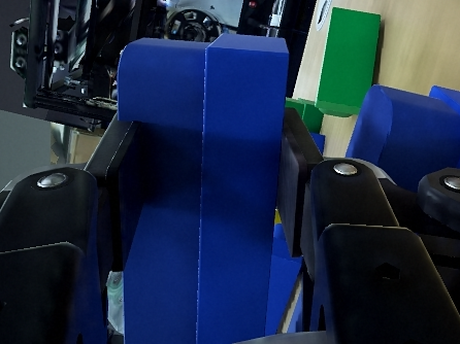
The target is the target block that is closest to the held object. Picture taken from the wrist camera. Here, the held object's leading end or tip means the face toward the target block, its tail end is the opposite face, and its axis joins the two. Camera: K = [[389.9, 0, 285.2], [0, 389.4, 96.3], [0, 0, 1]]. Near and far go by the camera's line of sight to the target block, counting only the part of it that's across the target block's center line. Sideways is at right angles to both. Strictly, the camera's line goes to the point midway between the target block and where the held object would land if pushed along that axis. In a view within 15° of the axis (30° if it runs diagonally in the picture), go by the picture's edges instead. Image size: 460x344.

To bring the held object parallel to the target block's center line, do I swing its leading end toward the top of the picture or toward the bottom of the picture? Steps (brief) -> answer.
Leading end at [269, 249]
30 mm back along its center line: [170, 244]
If it were straight, that would be at [171, 231]
The difference has a component of 13.0 px toward the bottom of the picture
At about 3.58 px/mm, that's 13.0 / 3.58 = 3.6 mm
Its tail end leans asin(3.6 / 30) = 7° that way, so its leading end points toward the top of the picture
Answer: Down
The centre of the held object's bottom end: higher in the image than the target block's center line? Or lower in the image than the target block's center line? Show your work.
Leading end at [269, 249], target block at [322, 264]
Gap along the axis ≈ 19.2 mm
Pushed straight on, it lands at [328, 260]
Its miss has a component of 5.2 px toward the top of the picture
Scale that way ≈ 3.36 px/mm
Offset = 5.2 / 3.36 = 1.5 mm
Answer: Higher
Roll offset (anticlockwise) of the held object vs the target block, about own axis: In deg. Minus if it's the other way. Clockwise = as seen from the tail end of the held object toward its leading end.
+4
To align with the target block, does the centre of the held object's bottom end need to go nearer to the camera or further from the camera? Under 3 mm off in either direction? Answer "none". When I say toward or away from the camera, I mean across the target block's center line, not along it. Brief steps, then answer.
Leading end at [269, 249], target block at [322, 264]
Gap along the axis ≈ 19.2 mm
Pushed straight on, it lands at [328, 260]
Its miss has a component of 5.6 px nearer to the camera
Scale that way ≈ 0.86 px/mm
Offset = 5.6 / 0.86 = 6.5 mm
Answer: Further
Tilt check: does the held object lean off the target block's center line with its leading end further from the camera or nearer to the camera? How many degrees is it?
Nearer, 6°
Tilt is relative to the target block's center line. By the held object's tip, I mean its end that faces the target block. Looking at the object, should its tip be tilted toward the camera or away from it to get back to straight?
away
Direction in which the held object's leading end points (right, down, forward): [1.00, 0.07, 0.06]
